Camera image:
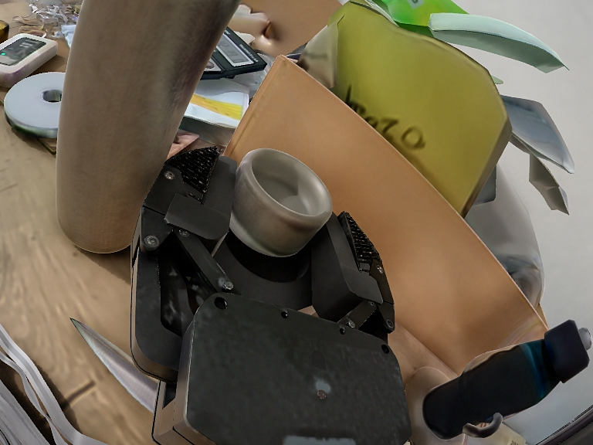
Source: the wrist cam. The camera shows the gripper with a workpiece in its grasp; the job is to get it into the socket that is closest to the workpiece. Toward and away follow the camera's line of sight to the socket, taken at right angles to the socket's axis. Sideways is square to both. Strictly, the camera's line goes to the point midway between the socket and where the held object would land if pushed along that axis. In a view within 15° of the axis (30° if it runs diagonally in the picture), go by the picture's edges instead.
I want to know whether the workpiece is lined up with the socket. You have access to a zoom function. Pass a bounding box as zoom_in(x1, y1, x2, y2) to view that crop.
zoom_in(170, 140, 360, 330)
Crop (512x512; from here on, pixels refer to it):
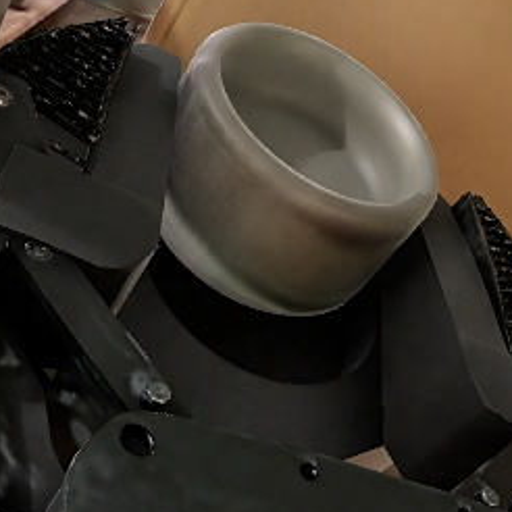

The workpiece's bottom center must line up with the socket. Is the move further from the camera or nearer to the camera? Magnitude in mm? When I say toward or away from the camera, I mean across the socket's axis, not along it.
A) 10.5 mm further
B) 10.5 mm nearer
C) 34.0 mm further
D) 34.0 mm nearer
B

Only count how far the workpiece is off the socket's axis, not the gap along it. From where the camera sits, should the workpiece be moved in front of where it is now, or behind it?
in front

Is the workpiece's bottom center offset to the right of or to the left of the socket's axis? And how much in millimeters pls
Left, 9.7 mm

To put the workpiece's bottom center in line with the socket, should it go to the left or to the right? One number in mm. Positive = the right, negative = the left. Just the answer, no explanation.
9.7

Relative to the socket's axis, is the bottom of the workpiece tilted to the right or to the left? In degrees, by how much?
0 degrees

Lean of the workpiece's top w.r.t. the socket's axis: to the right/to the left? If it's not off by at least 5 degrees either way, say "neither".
neither
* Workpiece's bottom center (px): (252, 216)
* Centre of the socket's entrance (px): (265, 266)
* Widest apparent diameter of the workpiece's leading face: 243 px
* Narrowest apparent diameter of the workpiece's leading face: 153 px
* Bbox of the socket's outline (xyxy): [140, 164, 376, 384]
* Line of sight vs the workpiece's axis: 51 degrees
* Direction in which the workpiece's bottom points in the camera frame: [-0.52, 0.63, 0.57]

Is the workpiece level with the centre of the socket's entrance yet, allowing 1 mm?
Yes
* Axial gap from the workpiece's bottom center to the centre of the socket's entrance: 0.8 mm
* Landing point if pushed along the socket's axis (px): (250, 219)
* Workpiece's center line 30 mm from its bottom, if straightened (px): (315, 132)
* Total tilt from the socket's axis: 1 degree
